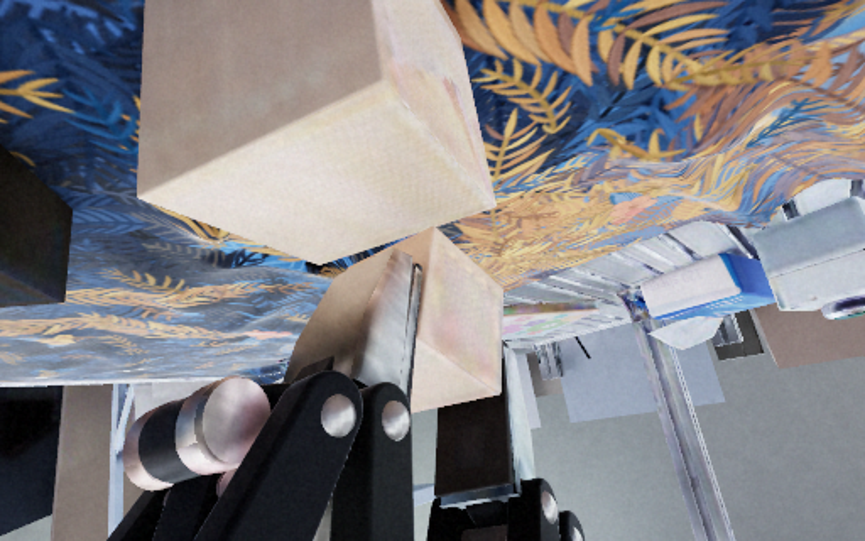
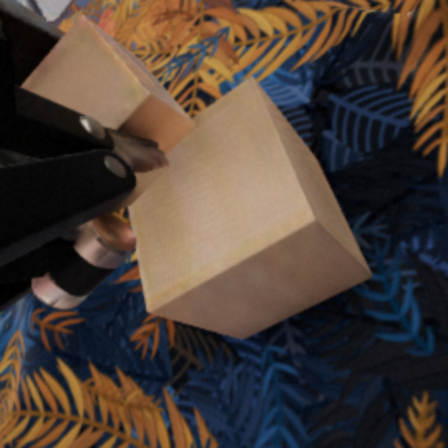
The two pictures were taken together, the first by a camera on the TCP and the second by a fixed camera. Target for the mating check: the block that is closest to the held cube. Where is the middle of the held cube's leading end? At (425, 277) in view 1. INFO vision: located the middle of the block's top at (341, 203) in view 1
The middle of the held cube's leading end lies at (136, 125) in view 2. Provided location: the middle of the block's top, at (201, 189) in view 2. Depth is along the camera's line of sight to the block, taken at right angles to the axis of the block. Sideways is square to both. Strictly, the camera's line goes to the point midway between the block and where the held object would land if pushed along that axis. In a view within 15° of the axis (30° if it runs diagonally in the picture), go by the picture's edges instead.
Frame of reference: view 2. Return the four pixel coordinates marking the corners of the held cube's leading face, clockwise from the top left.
(140, 59), (197, 125), (131, 191), (79, 125)

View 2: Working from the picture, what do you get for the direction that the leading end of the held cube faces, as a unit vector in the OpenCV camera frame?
[0.27, -0.01, 0.96]

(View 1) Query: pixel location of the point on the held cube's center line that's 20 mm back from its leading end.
(416, 344)

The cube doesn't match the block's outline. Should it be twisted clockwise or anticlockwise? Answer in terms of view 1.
clockwise

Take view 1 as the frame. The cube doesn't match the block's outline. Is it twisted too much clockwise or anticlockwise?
anticlockwise

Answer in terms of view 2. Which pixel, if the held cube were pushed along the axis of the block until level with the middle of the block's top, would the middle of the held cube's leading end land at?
(166, 149)

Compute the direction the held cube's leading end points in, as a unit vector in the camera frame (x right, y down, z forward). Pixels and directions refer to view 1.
[0.11, -0.79, 0.61]

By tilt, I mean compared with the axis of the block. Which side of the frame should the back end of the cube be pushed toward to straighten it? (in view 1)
Right

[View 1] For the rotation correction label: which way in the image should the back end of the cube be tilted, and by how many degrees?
Right, 15.3°

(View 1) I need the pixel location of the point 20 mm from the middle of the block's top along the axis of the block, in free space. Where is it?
(349, 284)

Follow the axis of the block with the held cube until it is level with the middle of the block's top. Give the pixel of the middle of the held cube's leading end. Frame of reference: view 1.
(417, 224)

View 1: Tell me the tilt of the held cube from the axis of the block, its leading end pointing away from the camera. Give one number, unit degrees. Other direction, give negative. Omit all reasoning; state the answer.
19.3

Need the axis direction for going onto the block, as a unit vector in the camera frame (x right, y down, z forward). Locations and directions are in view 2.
[0.49, 0.31, 0.81]

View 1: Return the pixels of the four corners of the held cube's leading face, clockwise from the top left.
(346, 266), (434, 223), (504, 288), (419, 318)

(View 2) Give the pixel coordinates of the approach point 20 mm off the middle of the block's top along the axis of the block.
(159, 159)

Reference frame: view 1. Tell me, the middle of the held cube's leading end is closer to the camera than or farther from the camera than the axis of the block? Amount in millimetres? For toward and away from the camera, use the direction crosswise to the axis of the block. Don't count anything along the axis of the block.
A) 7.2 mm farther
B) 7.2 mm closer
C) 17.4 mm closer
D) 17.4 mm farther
D

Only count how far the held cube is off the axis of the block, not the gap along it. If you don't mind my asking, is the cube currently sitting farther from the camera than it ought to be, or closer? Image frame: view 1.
farther

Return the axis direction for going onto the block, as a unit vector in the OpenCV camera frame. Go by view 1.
[-0.15, -0.94, 0.31]

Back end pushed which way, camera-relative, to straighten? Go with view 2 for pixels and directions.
Away from the camera.
